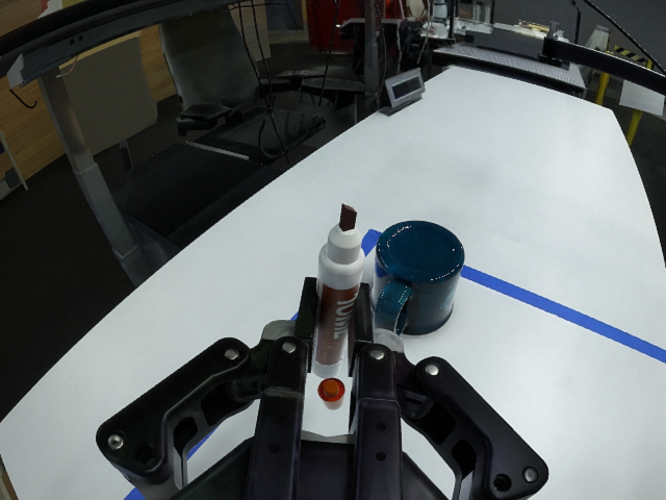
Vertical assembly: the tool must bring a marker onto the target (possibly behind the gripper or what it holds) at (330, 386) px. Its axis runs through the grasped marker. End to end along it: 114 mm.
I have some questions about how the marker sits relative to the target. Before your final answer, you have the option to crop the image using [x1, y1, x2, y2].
[270, 310, 380, 420]
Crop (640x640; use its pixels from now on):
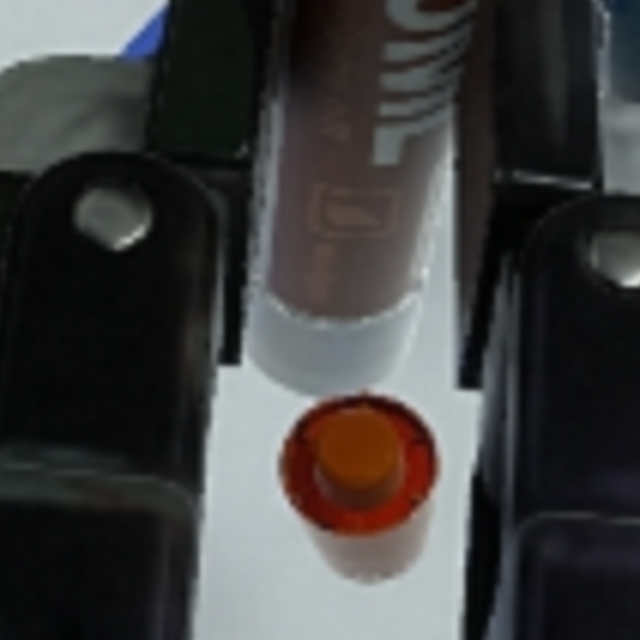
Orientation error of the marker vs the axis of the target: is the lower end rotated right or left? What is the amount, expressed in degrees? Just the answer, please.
Left, 8.4°
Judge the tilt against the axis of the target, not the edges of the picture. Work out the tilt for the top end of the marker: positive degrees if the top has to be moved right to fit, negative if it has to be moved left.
-8.4°
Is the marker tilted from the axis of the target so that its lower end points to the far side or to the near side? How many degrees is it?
Far side, 2.8°
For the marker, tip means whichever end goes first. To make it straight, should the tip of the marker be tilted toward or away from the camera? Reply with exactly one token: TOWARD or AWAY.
TOWARD
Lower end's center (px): (325, 318)
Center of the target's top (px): (355, 444)
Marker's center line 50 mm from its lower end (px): (368, 38)
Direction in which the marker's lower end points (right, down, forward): [-0.09, 0.71, 0.70]
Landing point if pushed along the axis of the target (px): (352, 460)
